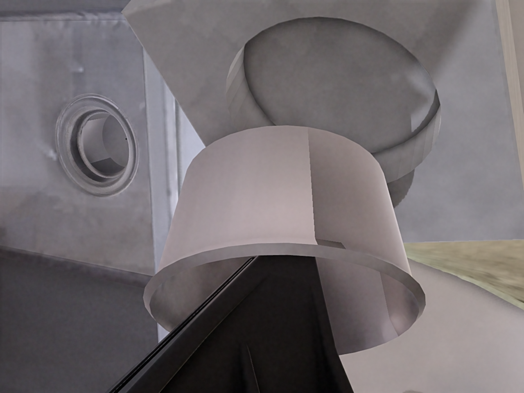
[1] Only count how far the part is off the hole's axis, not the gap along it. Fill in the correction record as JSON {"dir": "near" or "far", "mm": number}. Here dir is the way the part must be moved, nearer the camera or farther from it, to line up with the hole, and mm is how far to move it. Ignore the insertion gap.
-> {"dir": "near", "mm": 13.7}

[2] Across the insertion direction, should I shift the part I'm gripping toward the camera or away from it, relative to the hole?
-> I should shift it toward the camera.

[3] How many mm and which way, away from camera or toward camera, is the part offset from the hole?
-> 13.7 mm away from the camera.

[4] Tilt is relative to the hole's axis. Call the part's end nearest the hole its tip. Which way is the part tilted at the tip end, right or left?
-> Left

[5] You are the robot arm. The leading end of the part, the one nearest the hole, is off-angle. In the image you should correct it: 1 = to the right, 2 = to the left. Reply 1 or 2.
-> 1

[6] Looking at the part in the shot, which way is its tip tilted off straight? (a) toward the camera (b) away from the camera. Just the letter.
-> a

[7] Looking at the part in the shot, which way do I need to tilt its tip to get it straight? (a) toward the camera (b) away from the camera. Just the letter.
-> b

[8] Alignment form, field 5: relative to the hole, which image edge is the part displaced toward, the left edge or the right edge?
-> Left edge

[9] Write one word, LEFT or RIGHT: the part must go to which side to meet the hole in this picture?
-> RIGHT
